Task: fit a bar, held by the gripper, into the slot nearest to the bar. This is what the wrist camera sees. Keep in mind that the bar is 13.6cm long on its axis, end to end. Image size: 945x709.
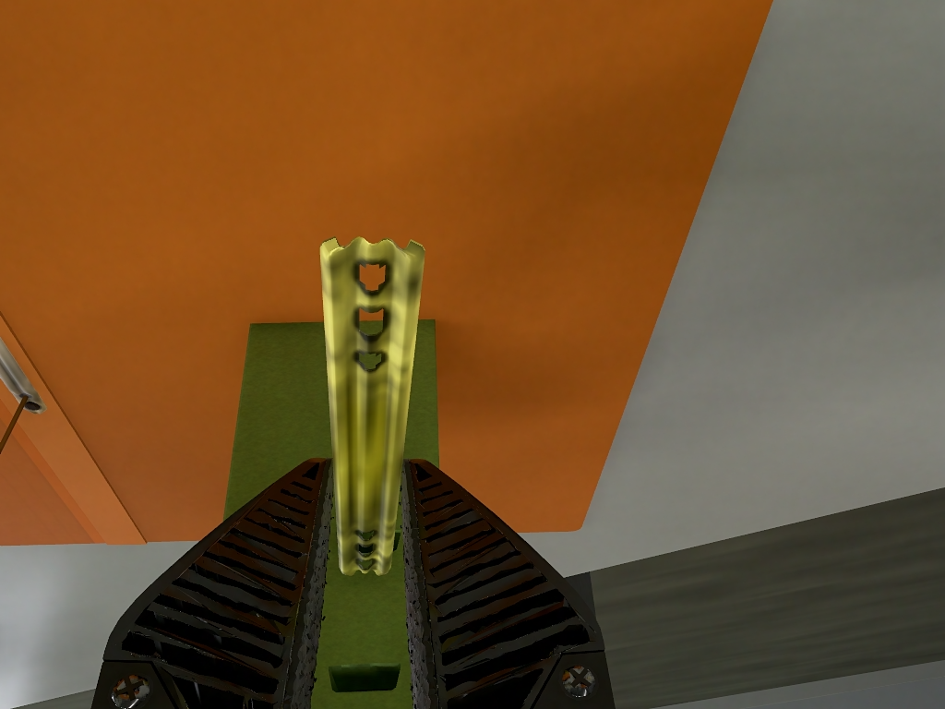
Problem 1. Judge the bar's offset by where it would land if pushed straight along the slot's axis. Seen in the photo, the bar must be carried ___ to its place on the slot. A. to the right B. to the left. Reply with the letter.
A
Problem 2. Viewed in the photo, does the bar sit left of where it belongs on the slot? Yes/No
Yes
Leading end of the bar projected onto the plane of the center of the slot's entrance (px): (367, 584)
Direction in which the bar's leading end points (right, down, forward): [-0.12, 0.53, 0.84]
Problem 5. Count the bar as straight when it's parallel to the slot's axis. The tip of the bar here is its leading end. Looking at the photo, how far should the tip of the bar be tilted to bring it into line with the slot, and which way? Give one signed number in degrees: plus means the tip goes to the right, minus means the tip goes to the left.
4°
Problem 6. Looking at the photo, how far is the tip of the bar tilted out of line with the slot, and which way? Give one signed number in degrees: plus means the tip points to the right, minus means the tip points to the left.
-4°
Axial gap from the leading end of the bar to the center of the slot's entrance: 8.7 mm
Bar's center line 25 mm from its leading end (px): (365, 540)
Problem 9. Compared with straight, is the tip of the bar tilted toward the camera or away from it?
The tip is tilted 6° away from the camera.
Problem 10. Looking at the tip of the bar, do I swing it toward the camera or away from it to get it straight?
Toward
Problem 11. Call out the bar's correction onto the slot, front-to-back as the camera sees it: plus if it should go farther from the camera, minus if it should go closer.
+12.3 mm
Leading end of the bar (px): (365, 572)
